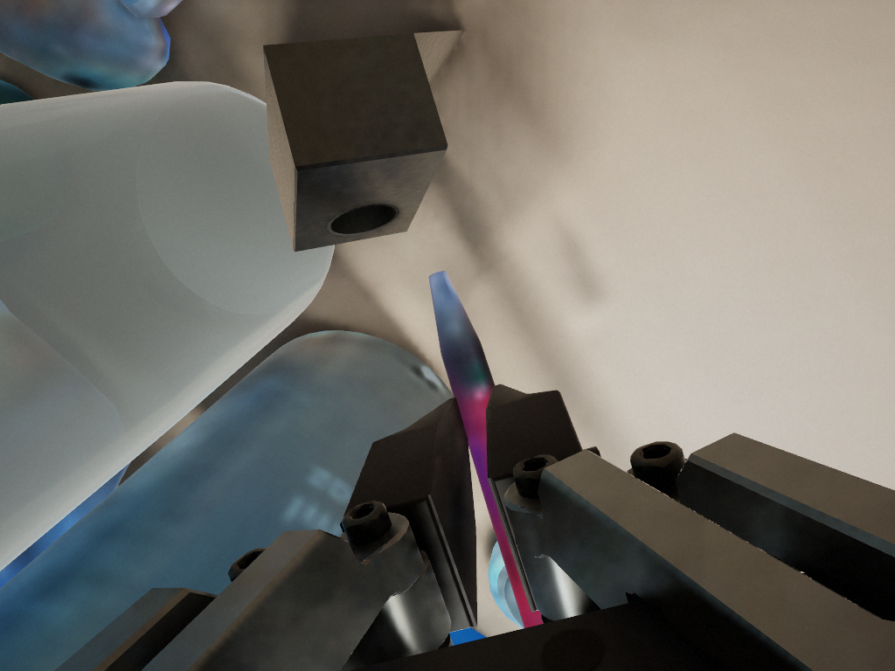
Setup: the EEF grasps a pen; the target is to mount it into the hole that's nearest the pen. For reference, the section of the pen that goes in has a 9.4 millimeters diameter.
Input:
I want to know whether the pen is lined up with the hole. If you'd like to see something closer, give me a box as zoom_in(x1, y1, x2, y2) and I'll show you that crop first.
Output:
zoom_in(250, 190, 500, 440)
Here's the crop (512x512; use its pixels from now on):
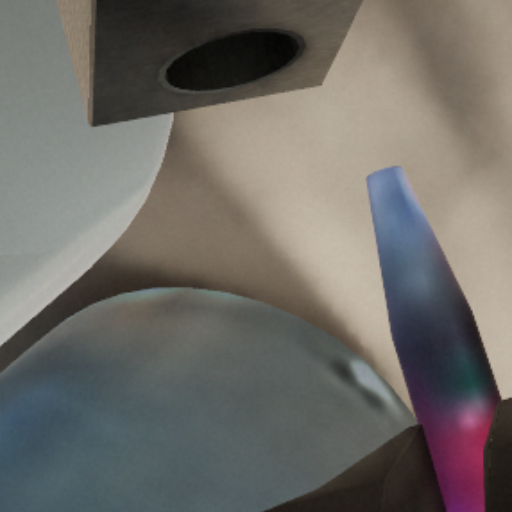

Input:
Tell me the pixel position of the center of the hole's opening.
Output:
x=232, y=62

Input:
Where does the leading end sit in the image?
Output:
x=384, y=174

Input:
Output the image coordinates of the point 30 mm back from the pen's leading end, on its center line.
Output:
x=463, y=425

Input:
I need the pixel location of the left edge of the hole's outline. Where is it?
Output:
x=166, y=80

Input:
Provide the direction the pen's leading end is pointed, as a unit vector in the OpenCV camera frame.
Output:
[-0.29, -0.93, 0.20]

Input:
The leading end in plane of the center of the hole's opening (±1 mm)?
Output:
No

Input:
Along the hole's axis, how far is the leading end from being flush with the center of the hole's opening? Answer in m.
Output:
0.0132 m

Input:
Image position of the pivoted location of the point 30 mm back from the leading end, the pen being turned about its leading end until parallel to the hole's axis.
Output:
x=458, y=427

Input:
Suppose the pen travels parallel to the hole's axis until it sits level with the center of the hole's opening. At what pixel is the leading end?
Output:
x=352, y=67

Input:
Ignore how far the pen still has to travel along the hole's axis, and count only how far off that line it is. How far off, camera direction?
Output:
11.6 mm too far from the camera.

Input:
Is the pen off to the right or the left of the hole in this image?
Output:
The right

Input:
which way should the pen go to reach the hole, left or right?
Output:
left

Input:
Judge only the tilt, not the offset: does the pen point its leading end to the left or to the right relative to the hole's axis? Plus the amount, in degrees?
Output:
Left, 1.0°

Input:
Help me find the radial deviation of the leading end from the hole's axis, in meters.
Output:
0.0172 m

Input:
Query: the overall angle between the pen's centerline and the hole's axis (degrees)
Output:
3.3°
